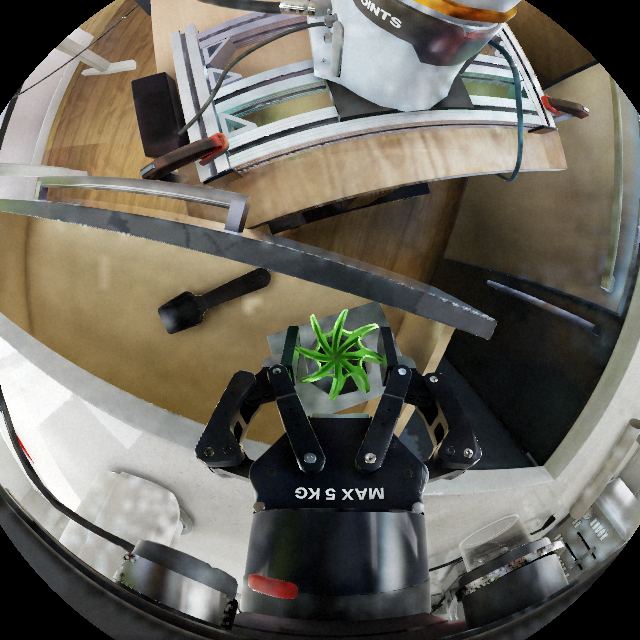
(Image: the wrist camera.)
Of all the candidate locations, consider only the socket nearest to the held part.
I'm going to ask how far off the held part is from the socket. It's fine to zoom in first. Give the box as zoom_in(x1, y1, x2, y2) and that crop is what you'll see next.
zoom_in(270, 290, 430, 450)
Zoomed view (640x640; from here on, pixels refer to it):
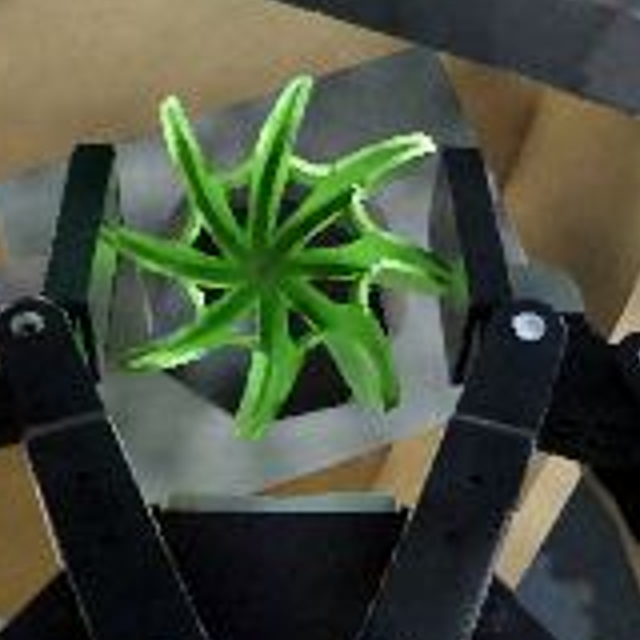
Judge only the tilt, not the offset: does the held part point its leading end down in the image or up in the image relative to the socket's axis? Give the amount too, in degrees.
Up, 8.9°
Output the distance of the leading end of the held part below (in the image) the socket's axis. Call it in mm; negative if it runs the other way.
-1
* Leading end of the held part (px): (264, 272)
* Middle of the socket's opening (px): (273, 288)
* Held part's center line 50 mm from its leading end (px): (281, 254)
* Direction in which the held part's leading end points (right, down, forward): [0.01, 0.20, 0.98]
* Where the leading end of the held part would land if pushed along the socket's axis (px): (261, 285)
